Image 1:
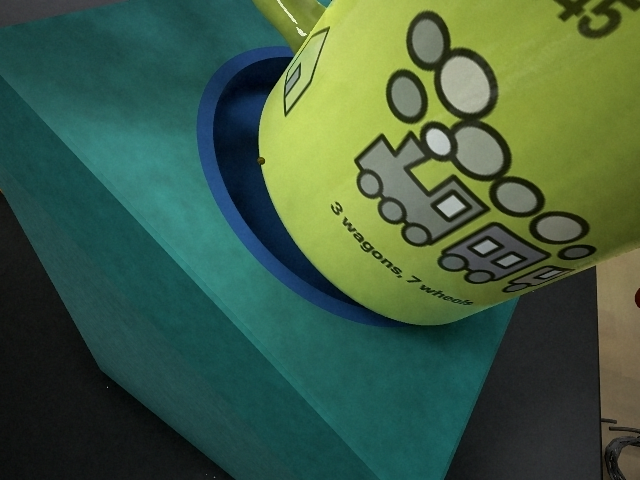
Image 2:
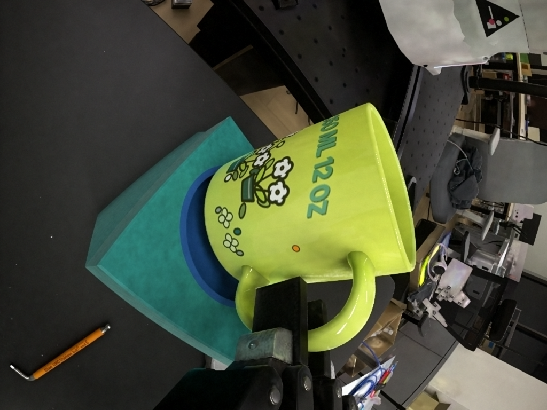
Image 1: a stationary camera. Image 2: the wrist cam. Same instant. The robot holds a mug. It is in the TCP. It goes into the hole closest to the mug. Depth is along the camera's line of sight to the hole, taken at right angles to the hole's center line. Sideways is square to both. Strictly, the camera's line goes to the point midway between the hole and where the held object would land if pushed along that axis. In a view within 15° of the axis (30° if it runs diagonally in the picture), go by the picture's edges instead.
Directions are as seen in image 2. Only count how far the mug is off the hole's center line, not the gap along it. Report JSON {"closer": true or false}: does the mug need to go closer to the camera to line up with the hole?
{"closer": true}
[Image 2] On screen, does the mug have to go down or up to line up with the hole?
Down
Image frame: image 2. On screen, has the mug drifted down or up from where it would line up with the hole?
Up
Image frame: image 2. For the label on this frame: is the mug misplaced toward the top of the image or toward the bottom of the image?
Top
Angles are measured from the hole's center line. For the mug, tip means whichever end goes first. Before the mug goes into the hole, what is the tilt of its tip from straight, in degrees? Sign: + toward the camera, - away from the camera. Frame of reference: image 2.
+2°
